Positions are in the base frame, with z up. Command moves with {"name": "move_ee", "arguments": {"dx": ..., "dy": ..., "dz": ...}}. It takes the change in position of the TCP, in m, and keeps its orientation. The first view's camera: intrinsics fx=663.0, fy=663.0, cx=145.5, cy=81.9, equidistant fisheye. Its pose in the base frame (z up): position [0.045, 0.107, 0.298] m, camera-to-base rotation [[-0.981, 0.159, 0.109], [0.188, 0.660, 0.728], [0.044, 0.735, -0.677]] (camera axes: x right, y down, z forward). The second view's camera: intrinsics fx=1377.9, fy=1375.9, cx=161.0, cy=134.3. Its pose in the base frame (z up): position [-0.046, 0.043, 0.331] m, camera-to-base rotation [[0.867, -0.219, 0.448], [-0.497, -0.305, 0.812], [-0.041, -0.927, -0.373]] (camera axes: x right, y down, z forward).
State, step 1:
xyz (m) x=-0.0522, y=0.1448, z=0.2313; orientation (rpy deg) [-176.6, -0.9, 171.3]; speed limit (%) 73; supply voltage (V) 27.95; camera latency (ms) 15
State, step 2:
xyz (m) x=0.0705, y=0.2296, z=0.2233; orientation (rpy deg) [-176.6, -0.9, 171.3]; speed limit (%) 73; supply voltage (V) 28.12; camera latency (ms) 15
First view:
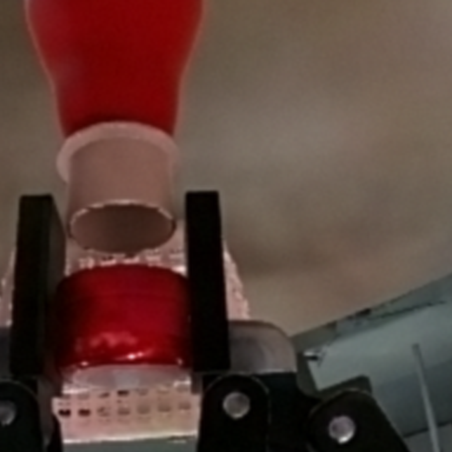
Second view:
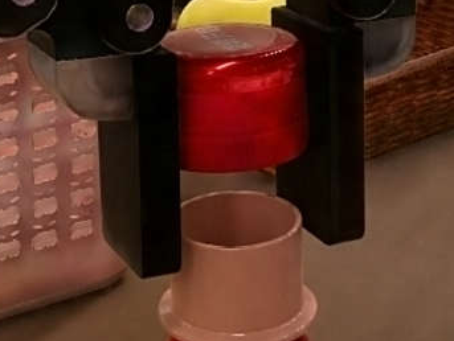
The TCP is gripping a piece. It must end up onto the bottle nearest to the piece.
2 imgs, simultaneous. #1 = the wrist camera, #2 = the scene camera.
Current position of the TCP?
x=0.0705, y=0.2296, z=0.2233
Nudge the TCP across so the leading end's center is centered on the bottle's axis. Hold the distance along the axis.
{"name": "move_ee", "arguments": {"dx": -0.0003, "dy": -0.0022, "dz": 0.0000}}
